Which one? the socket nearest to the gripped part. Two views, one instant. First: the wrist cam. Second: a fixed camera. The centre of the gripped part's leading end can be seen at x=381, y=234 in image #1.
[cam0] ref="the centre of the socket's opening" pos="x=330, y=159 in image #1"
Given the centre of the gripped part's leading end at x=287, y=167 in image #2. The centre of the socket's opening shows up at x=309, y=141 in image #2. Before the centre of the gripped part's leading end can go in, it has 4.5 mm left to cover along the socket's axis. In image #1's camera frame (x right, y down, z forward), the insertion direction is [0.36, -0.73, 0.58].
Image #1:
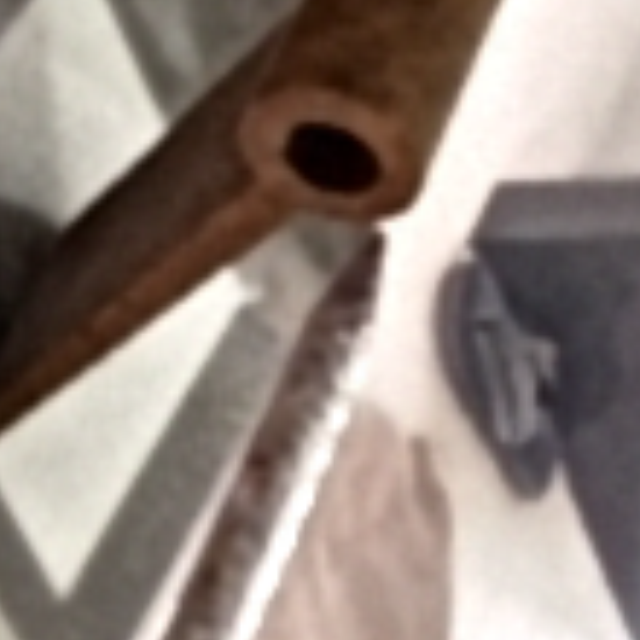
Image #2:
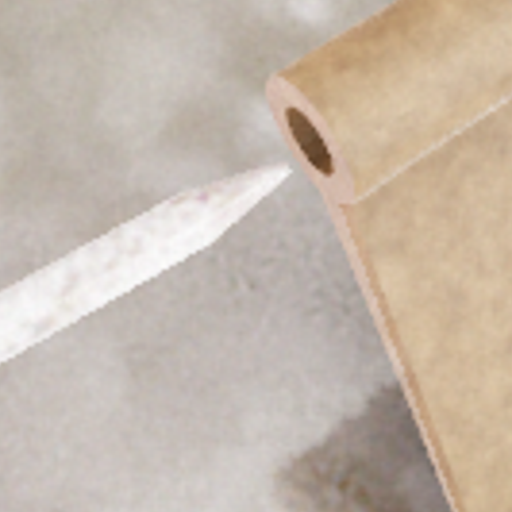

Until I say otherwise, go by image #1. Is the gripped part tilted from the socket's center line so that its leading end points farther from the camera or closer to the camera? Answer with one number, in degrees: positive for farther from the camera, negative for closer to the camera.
4

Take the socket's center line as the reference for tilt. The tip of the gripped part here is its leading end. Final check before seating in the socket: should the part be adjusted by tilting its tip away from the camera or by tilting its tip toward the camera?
It should be adjusted by tilting its tip 4° toward the camera.
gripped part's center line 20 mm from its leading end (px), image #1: x=283, y=455
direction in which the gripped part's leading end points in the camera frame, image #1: [0.36, -0.68, 0.64]
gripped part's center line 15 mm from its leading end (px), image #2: x=127, y=255
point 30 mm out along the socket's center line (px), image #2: x=4, y=336
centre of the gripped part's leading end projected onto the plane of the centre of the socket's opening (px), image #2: x=329, y=139
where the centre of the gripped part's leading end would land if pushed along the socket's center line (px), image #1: x=401, y=186
